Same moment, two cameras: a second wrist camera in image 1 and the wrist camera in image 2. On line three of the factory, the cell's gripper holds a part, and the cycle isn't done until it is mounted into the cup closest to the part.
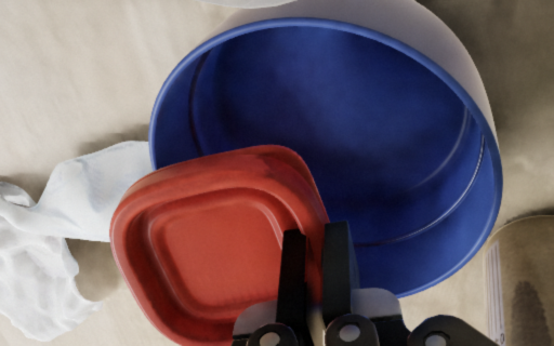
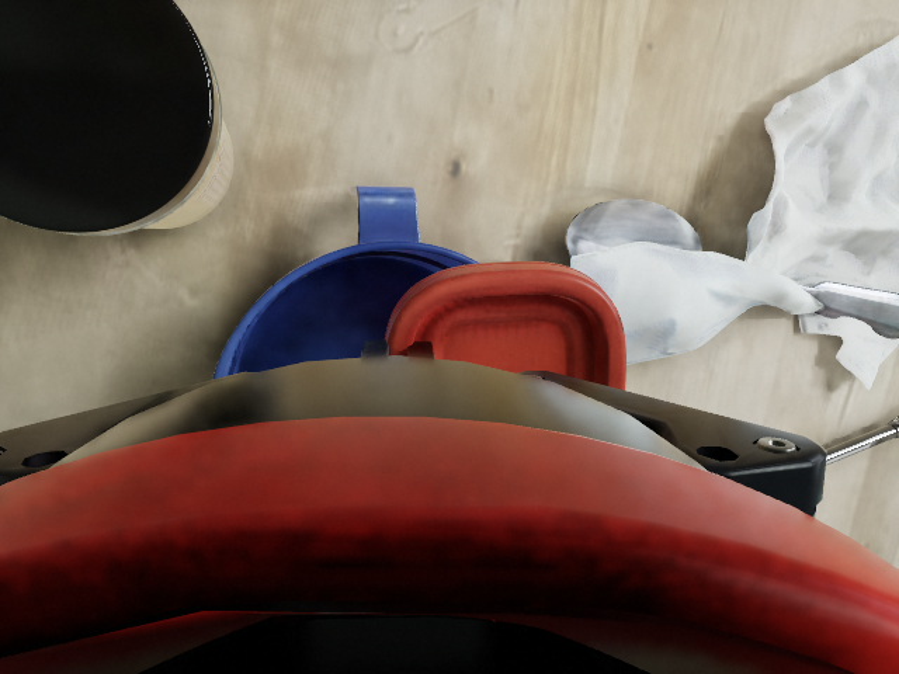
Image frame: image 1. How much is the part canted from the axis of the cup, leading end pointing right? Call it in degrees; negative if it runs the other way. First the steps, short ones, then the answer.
Leading end at [232, 246]
10 mm back along its center line: [226, 265]
If it were straight, that would be at [222, 269]
The difference has a component of 2.9 px right
At about 3.29 px/mm, that's 2.9 / 3.29 = 0.9 mm
Its rear end leans asin(0.9 / 10) = 5° that way, so its leading end points left
Answer: -5
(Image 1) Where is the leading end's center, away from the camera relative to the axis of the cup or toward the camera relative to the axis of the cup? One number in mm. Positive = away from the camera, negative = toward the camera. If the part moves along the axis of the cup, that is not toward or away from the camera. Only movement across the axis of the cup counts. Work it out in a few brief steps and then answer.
Image 1: leading end at [232, 246], cup at [312, 187]
Image 2: leading end at [497, 383], cup at [397, 422]
Let g be the gap along the axis, d the offset away from image 1's camera, and s the offset to the right in image 1
s ≈ -16.4 mm
In image 1 it looks 25.8 mm out along the axis: 0.66 g + 0.75 d + 0.06 s = 25.8
In image 2 it looks 30.2 mm across the axis (right is positive): 0.9 d - 0.44 s = 30.2
Solving: g = 11.6 mm, d = 25.5 mm
Answer: 25.5
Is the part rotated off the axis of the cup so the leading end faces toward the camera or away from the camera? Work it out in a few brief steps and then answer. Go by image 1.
If it were straight, the part would be seen about 50° from end-on
It's seen about 37° from end-on
Its rear end leans 50 - 37 = 13° toward the camera, so its leading end points away from the camera
Answer: away
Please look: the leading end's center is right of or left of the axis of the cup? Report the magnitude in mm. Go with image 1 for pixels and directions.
left, 16.4 mm
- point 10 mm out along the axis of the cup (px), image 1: [305, 209]
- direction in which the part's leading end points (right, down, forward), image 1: [0.11, -0.46, 0.88]
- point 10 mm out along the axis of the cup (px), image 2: [403, 432]
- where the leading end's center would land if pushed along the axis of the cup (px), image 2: [484, 374]
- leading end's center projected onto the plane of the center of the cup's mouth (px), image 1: [243, 222]
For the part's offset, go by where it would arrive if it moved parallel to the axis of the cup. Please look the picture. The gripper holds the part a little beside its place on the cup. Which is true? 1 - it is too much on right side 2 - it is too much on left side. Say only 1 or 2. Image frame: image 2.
1
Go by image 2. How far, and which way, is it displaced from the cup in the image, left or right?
27.5 mm right
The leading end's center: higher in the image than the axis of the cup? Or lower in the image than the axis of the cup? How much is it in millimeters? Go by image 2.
higher, 12.9 mm
